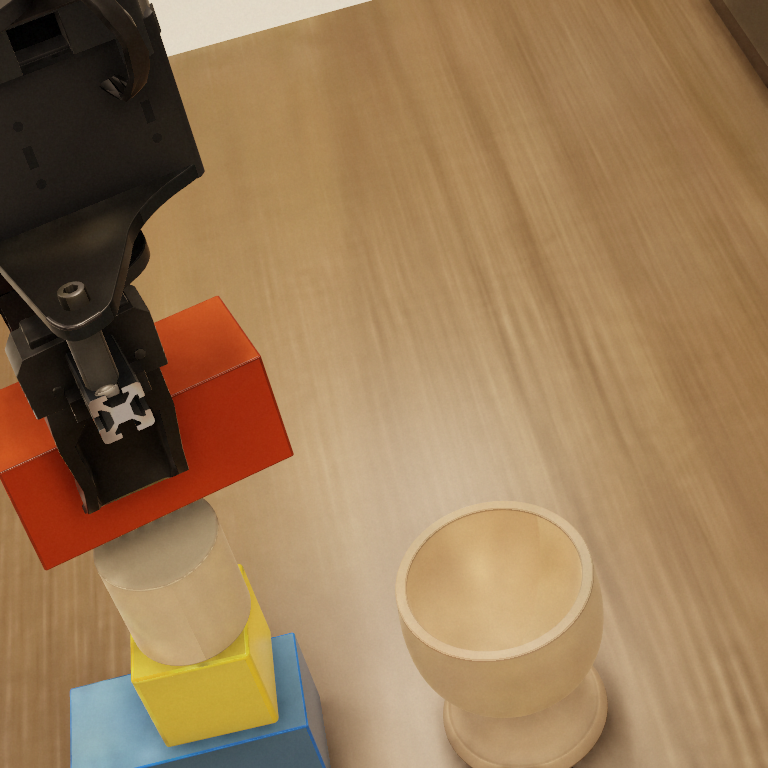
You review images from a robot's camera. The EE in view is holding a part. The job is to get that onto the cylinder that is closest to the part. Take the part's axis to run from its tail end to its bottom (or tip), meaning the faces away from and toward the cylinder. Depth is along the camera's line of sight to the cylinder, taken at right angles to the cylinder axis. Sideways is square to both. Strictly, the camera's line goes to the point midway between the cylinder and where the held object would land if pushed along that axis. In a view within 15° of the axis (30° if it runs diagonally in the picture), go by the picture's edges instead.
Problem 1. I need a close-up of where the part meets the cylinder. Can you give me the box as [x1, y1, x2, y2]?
[0, 230, 430, 660]
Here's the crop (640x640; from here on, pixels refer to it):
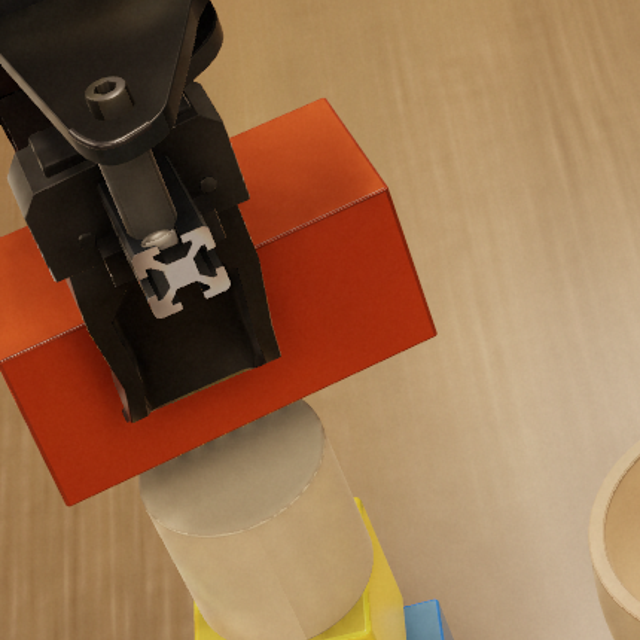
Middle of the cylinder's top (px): (230, 458)
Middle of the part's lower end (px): (228, 367)
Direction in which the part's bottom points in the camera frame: [0.21, 0.76, 0.62]
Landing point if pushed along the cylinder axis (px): (245, 404)
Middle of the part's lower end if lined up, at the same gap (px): (213, 420)

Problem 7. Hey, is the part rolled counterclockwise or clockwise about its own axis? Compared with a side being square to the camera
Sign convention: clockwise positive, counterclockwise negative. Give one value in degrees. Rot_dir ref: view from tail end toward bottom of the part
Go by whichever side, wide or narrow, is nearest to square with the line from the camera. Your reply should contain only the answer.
-3

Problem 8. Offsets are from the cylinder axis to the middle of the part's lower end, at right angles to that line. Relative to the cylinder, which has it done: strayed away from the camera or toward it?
away

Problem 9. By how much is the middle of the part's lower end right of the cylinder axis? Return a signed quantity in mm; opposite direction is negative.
+5.5

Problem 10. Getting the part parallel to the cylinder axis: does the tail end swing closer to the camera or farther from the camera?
Closer

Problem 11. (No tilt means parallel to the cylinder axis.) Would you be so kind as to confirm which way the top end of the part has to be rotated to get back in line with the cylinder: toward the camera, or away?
Toward
